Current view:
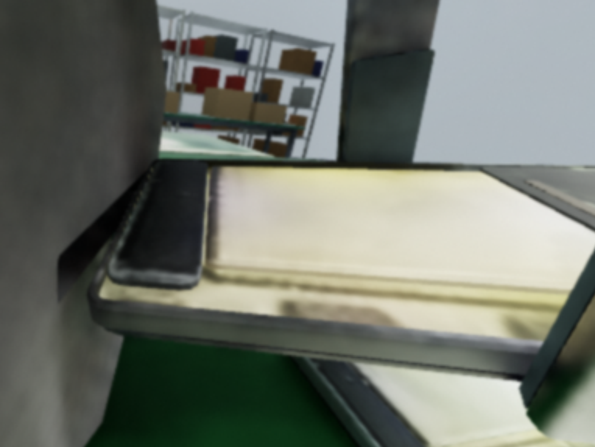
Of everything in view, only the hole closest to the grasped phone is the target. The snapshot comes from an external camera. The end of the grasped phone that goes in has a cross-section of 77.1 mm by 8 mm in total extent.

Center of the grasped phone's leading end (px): (130, 215)
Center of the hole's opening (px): (119, 211)
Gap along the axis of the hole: 3.8 mm
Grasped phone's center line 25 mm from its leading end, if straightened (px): (214, 230)
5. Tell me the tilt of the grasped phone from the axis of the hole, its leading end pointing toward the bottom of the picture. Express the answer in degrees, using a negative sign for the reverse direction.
7
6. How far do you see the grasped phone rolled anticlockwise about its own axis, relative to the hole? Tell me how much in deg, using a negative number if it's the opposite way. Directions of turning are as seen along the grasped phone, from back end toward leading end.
11
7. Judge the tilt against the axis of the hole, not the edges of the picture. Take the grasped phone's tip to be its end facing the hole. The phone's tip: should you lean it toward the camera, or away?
toward
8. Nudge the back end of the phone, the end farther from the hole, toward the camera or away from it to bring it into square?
Away from it
